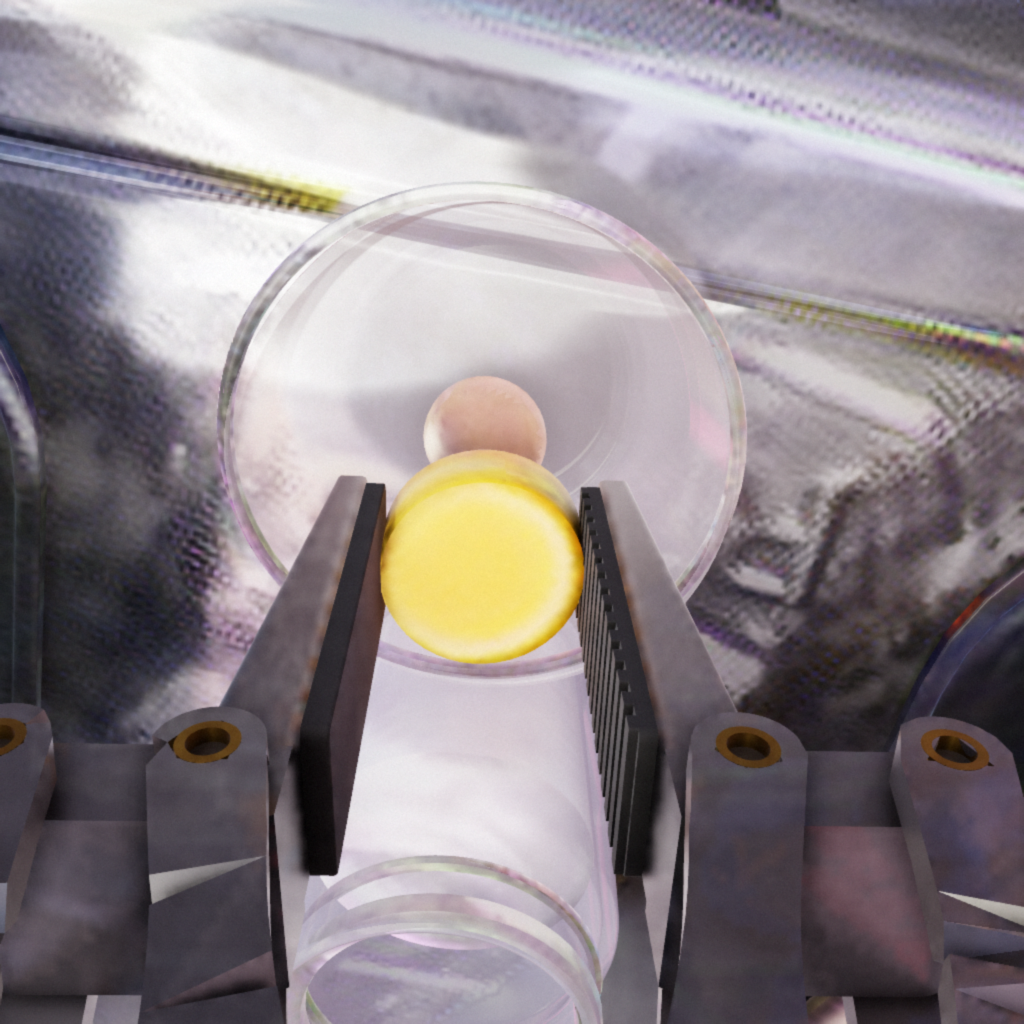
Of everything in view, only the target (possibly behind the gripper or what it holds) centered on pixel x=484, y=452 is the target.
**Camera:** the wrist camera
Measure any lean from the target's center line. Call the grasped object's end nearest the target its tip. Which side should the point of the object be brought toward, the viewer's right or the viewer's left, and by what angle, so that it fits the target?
The viewer's right, 2°
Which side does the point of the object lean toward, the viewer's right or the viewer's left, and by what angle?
The viewer's left, 2°
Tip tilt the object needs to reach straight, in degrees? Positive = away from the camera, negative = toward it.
-3°
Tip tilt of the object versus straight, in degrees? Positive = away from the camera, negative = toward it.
+3°
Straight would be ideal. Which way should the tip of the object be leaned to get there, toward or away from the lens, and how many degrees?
Toward the lens, 3°
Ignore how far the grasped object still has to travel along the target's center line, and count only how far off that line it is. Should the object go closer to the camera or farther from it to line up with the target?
Closer
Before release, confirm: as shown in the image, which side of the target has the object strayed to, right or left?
Right
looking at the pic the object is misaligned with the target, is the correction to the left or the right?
to the left
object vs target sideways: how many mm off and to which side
1.9 mm, right
